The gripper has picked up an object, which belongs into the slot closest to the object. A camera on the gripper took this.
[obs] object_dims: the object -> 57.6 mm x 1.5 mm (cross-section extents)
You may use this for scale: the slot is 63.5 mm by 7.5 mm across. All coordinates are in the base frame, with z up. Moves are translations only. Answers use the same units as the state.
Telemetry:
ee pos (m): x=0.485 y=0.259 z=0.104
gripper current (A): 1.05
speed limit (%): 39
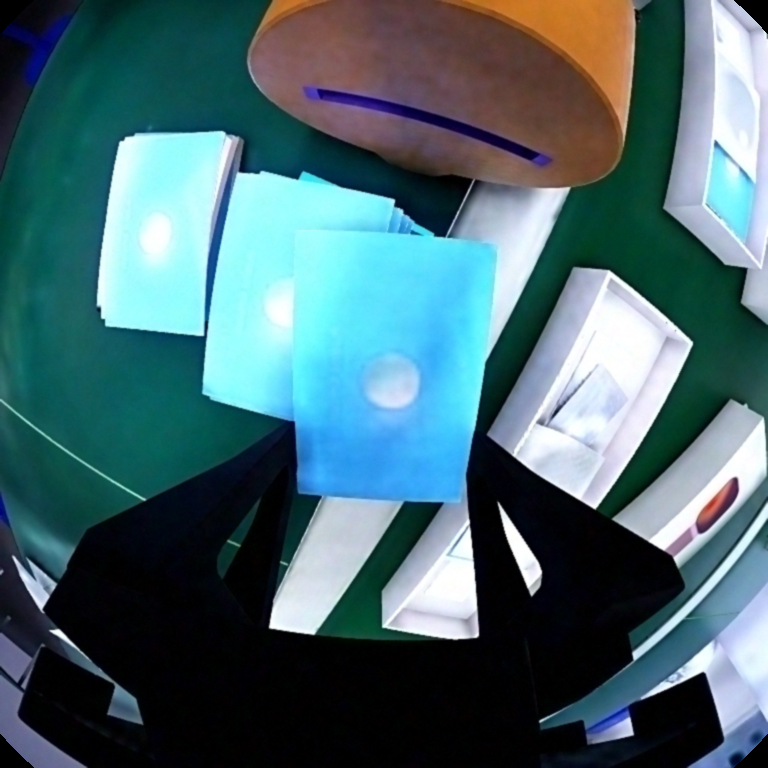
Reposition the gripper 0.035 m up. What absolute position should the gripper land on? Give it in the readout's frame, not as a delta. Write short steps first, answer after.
Now at x=0.485 y=0.259 z=0.104
Move by x=0.000 y=0.000 z=0.035
x: 0.485 + 0.000 = 0.485
y: 0.259 + 0.000 = 0.259
z: 0.104 + 0.035 = 0.139
Final answer: x=0.485 y=0.259 z=0.139
